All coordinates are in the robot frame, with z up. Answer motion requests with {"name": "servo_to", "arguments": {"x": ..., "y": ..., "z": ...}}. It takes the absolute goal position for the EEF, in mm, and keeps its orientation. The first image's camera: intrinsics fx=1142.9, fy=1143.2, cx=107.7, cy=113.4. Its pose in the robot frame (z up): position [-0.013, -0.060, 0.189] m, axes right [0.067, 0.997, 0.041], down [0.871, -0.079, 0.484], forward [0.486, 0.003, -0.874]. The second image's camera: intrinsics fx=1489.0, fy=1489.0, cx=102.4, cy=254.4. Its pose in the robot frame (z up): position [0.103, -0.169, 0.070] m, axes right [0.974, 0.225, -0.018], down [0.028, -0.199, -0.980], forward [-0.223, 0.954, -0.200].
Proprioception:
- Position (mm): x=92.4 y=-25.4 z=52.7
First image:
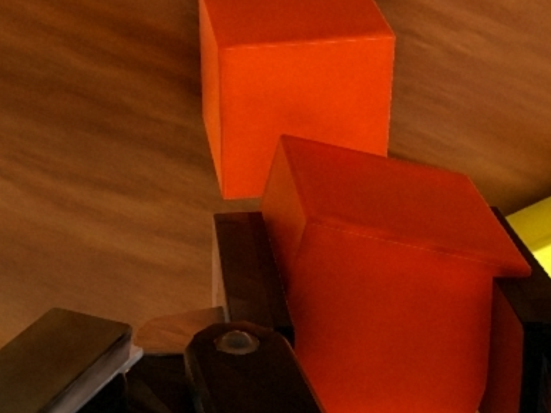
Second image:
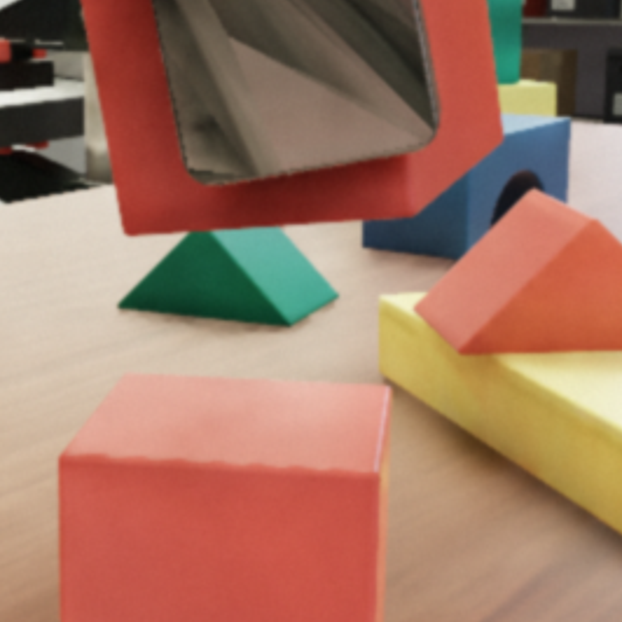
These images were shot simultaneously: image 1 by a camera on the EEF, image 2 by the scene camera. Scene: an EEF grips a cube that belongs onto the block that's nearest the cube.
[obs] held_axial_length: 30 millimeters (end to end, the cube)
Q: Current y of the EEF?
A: -25.4
